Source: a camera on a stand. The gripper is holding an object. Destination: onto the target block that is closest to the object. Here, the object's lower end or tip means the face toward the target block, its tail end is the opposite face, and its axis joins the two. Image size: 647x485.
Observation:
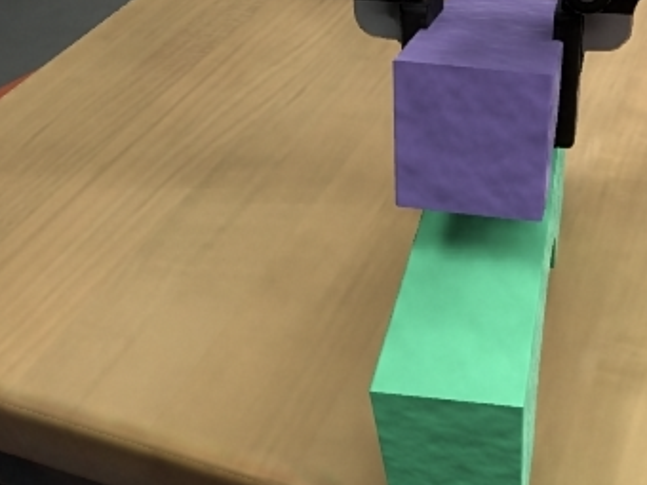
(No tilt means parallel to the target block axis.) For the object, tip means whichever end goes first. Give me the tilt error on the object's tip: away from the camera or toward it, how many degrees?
Toward the camera, 15°
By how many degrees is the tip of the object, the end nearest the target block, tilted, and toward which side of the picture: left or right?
3° to the left
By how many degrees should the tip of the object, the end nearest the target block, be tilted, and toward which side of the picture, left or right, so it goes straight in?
3° to the right
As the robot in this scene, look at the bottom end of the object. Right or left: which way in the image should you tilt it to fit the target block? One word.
right
